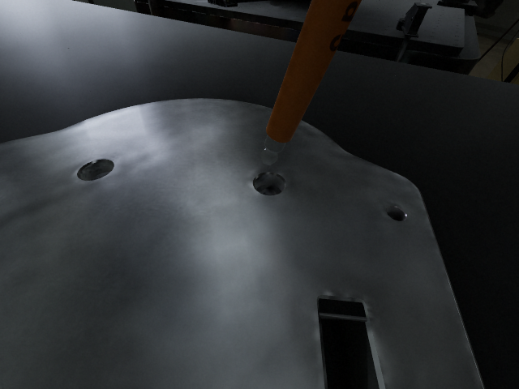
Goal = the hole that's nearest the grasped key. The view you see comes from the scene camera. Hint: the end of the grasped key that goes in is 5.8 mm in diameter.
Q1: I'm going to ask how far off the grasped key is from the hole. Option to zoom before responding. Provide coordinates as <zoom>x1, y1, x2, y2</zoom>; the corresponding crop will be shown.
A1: <zoom>150, 30, 350, 230</zoom>
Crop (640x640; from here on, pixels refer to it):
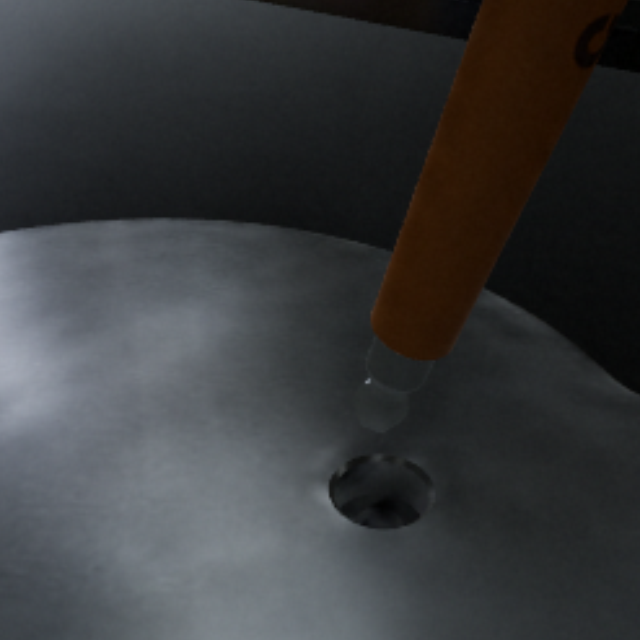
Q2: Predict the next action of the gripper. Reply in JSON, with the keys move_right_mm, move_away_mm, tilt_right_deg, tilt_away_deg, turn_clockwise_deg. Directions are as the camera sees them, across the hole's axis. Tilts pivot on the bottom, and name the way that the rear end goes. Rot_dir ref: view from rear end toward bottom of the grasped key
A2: {"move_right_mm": 1.4, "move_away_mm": 5.6, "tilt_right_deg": -14, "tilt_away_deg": 7, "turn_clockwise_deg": 0}
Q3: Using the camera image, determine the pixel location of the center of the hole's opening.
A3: (381, 490)
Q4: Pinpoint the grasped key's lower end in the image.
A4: (375, 417)
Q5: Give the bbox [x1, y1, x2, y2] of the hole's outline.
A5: [333, 457, 429, 525]
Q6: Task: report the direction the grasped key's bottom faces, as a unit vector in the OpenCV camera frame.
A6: [-0.26, 0.54, 0.81]
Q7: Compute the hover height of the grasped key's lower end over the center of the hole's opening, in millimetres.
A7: 16 mm
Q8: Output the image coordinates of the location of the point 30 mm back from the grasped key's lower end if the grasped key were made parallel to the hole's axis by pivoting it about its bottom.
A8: (399, 67)
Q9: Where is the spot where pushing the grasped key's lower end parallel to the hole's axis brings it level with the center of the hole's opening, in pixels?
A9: (367, 522)
